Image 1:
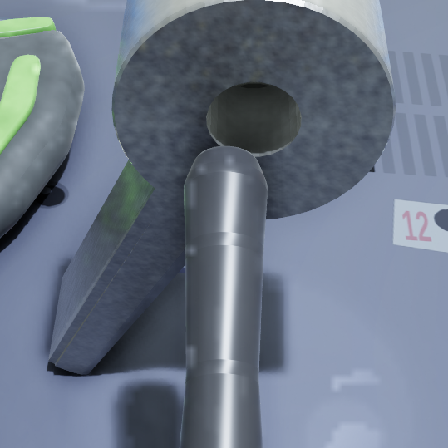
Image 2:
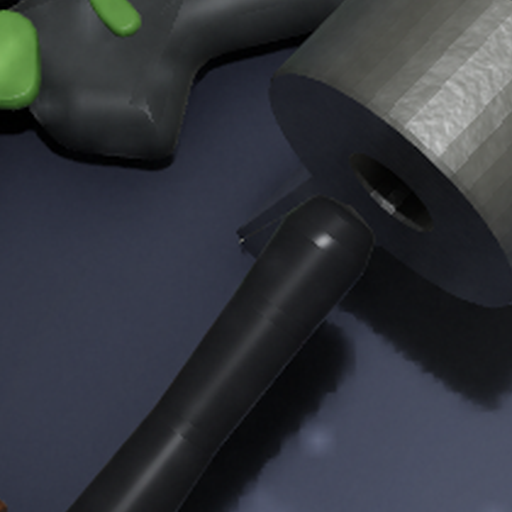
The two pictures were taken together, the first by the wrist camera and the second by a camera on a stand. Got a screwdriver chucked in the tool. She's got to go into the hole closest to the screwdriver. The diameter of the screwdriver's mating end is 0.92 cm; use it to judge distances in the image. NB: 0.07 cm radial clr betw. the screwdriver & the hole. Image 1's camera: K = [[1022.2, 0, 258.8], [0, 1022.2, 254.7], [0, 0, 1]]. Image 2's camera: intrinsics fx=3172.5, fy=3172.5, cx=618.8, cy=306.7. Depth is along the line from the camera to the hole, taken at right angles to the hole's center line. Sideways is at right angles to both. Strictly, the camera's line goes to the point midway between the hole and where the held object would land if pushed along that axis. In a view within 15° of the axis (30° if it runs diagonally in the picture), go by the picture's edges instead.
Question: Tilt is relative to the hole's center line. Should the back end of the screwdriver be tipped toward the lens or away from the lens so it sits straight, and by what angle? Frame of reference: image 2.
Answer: Toward the lens, 16.1°
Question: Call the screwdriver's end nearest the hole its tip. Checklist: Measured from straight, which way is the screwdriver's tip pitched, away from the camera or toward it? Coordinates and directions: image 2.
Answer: The tip is pitched 16.1° toward the camera.
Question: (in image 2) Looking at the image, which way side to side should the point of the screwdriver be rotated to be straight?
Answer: Right
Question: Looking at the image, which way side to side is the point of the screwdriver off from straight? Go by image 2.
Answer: Left
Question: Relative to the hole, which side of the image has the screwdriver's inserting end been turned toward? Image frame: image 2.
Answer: Left
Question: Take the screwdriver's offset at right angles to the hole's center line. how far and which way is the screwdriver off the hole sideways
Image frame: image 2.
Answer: 1.7 mm left
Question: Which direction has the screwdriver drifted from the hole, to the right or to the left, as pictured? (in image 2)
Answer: It has drifted to the left.
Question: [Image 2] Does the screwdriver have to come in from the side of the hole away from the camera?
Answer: Yes
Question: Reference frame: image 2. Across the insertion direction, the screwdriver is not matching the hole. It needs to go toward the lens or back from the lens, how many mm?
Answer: Toward the lens, 3.8 mm.
